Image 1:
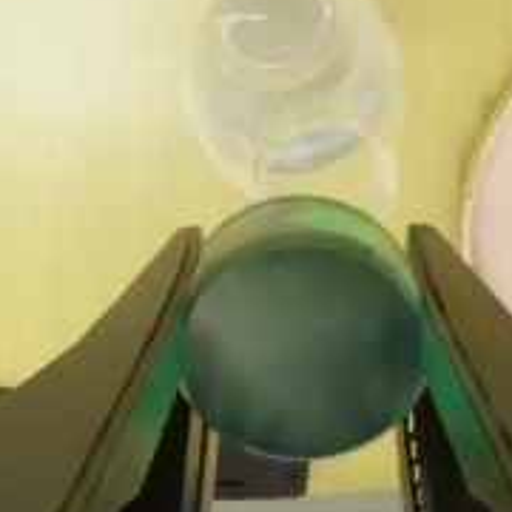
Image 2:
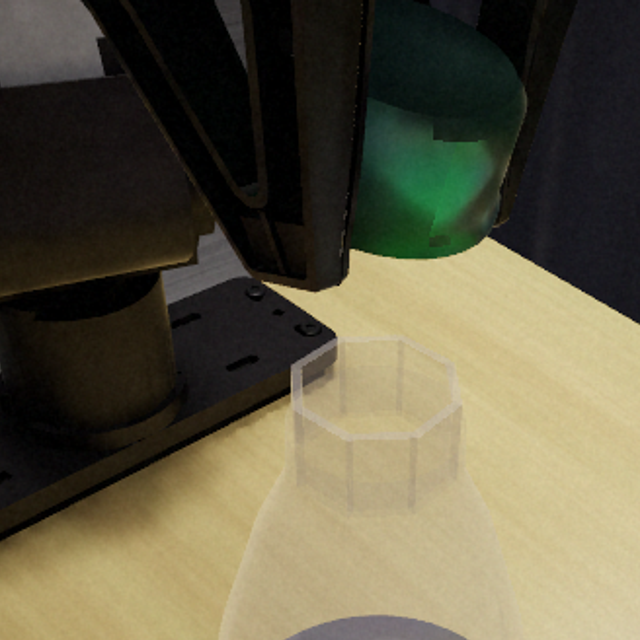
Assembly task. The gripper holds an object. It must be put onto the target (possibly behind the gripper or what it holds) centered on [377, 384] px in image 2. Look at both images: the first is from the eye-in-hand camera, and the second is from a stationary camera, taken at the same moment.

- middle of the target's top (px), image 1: (328, 187)
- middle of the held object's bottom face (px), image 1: (300, 306)
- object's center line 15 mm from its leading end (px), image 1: (302, 347)
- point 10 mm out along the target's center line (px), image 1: (336, 210)
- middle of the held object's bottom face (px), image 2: (379, 180)
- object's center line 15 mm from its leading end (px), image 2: (404, 79)
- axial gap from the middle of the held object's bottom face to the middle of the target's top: 26.5 mm
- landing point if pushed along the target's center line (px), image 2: (378, 341)
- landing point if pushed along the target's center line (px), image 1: (287, 227)

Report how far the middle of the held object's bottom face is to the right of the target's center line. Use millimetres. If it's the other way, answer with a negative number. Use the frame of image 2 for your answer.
0.1

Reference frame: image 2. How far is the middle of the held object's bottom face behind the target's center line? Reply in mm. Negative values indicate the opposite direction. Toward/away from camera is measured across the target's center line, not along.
10.1

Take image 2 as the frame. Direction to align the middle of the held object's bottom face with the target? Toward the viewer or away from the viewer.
toward

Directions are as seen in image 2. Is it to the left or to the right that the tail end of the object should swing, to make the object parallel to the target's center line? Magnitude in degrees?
left, 10.9 degrees

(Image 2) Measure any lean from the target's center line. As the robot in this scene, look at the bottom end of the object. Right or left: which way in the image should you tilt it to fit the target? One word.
right

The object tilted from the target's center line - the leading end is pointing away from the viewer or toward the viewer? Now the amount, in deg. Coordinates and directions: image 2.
away, 5.5 degrees

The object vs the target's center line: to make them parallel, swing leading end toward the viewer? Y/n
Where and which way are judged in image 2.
yes

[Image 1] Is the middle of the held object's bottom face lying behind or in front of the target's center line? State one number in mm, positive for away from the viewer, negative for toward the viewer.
5.4

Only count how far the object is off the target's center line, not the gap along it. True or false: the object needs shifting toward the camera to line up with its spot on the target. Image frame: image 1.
True
